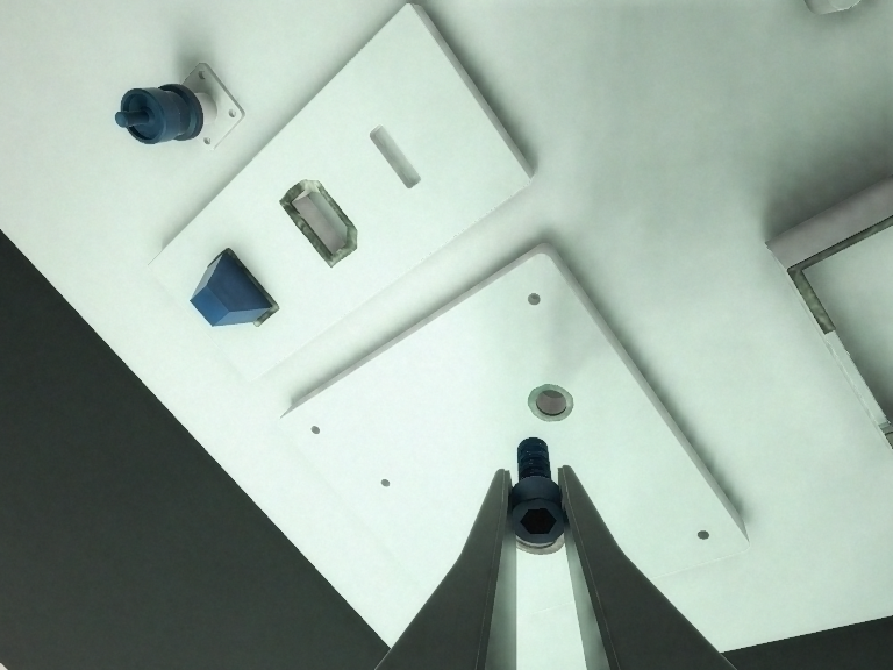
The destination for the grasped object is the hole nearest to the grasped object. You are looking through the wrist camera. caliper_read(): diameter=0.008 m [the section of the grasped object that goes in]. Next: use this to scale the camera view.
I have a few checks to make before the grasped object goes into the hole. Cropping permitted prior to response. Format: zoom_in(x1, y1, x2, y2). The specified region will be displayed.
zoom_in(420, 330, 640, 550)
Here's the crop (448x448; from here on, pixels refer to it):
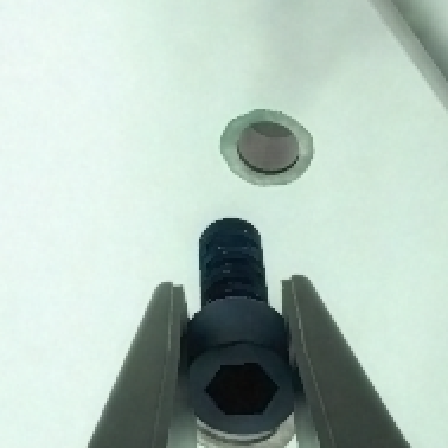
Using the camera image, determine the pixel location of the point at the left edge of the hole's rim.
[236, 141]
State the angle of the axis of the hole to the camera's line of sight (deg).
32.4 deg
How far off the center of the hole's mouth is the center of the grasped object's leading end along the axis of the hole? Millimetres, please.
20.1 mm
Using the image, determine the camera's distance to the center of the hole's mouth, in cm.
16.8 cm
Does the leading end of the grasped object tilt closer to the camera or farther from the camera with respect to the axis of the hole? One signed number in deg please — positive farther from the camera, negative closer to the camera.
5.2
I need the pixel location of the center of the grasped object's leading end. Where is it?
[230, 242]
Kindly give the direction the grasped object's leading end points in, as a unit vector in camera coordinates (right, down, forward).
[0.10, -0.37, 0.93]
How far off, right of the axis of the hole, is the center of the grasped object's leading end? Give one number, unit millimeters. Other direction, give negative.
-2.5
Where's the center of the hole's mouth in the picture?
[267, 148]
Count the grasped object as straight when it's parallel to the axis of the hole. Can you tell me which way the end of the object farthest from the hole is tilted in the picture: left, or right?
Right
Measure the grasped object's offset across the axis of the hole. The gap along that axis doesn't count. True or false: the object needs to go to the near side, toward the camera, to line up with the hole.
True
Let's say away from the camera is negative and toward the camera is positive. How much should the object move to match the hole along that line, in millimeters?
+2.5 mm
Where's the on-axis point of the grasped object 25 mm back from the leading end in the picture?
[240, 369]
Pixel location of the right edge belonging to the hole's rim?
[299, 154]
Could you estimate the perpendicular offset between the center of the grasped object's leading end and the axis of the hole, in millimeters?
3.5 mm
